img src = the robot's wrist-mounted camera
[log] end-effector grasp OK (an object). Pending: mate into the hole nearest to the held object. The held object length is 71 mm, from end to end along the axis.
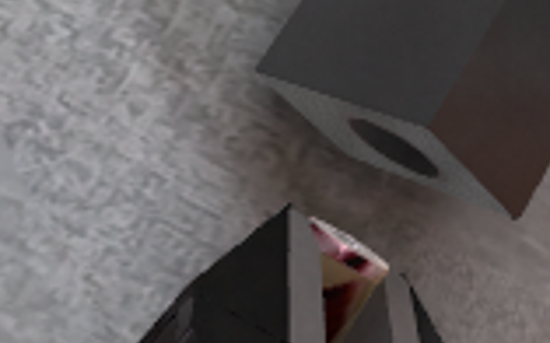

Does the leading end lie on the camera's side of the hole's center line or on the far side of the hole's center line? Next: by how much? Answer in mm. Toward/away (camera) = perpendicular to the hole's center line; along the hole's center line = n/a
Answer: Can't tell exactly from this view: somewhere between 11.0 mm to the camera's side and 2.0 mm to the far side. I'd look again from closer, or from another side.
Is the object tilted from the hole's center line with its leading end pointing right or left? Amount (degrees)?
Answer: 0.0 degrees
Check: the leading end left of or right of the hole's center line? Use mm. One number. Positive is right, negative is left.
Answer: 1.8
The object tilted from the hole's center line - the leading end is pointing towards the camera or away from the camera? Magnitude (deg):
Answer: towards, 11.4 degrees
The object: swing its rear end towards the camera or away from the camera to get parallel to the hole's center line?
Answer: towards
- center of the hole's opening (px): (392, 147)
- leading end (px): (347, 239)
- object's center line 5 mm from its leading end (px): (332, 264)
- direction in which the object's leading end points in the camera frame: [0.53, -0.85, 0.08]
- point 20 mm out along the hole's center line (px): (334, 241)
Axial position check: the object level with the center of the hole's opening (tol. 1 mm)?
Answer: no
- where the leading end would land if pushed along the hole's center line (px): (403, 149)
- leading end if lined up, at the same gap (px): (337, 236)
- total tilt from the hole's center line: 11.4 degrees
